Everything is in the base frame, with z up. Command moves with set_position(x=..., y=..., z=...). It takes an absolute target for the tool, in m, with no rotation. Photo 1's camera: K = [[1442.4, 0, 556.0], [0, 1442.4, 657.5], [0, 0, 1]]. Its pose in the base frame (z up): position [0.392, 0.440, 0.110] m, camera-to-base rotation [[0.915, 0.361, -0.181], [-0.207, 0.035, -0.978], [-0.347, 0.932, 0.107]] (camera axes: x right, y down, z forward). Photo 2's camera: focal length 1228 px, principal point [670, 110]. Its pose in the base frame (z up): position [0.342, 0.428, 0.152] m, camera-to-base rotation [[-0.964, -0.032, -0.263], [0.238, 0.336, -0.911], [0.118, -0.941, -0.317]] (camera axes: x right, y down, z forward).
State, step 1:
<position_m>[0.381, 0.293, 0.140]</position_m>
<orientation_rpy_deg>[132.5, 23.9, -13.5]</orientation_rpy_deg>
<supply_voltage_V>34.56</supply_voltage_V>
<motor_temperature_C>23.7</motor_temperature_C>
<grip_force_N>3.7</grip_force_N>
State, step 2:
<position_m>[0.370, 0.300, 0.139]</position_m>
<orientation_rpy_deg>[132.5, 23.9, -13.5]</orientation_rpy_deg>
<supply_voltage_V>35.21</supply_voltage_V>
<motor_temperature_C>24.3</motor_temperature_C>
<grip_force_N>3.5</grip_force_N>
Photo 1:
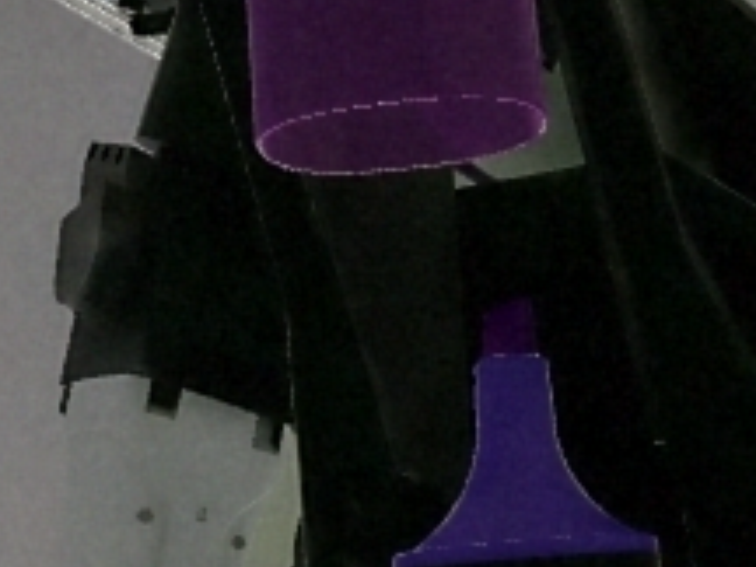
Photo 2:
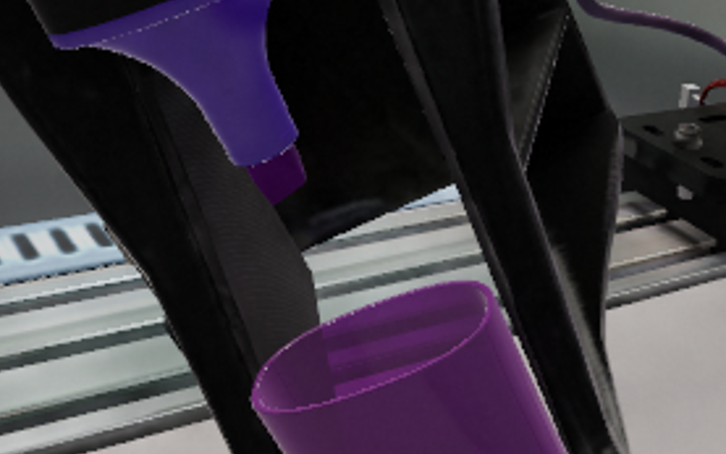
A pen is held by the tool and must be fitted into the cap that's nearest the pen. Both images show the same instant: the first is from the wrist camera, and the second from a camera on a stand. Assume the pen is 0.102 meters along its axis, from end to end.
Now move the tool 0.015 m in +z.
set_position(x=0.370, y=0.300, z=0.154)
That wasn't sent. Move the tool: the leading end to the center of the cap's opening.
set_position(x=0.361, y=0.318, z=0.130)
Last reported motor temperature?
24.3 C
